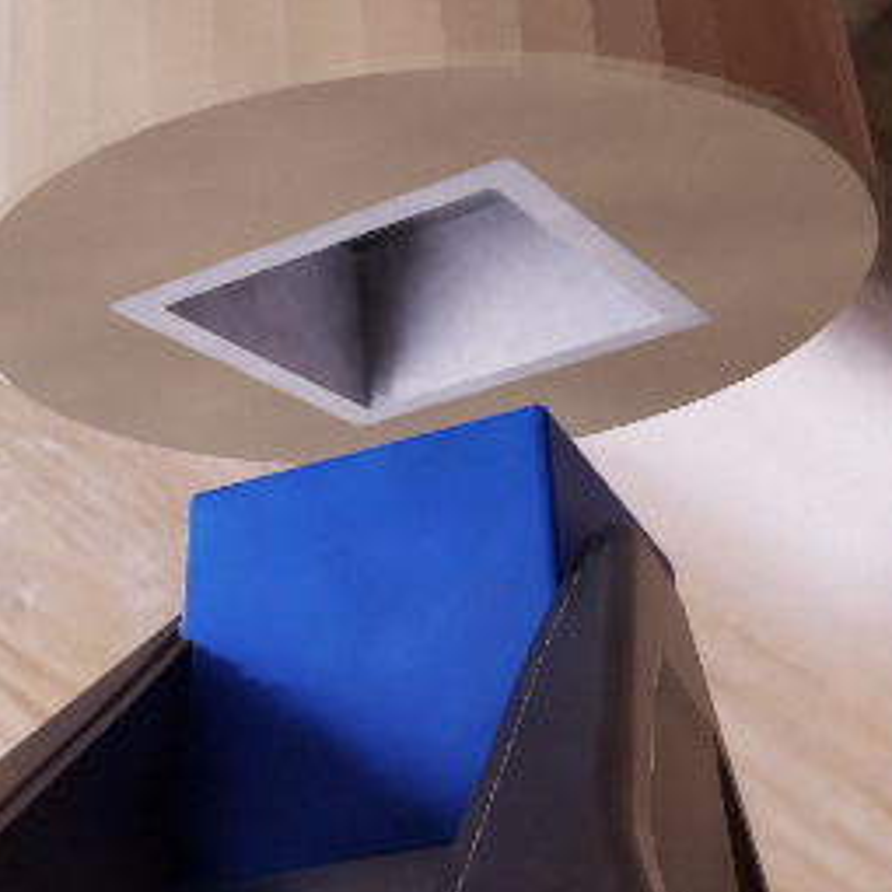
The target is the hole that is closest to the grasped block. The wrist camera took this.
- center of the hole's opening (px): (422, 313)
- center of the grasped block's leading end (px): (440, 528)
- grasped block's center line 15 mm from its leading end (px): (449, 742)
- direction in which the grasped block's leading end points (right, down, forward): [-0.02, -0.81, 0.59]
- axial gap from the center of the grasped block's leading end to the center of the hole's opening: 18.3 mm
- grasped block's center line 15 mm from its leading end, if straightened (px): (461, 753)
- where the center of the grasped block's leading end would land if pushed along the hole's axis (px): (418, 286)
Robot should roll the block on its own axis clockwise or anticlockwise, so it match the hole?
anticlockwise
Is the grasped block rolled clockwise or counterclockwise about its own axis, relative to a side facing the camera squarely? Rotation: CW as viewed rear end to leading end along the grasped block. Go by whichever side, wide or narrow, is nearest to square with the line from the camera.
counterclockwise
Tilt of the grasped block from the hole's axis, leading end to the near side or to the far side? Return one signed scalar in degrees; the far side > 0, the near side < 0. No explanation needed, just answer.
10.2
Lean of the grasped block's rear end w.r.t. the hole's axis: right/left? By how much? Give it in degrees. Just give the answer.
2.7° left
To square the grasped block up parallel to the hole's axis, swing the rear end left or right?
right
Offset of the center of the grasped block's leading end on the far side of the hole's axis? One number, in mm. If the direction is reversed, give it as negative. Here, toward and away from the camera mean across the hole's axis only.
-5.0
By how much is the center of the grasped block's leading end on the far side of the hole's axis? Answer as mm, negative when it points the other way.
-5.0
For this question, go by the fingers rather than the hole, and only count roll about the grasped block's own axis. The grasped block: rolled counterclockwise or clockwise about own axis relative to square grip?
counterclockwise
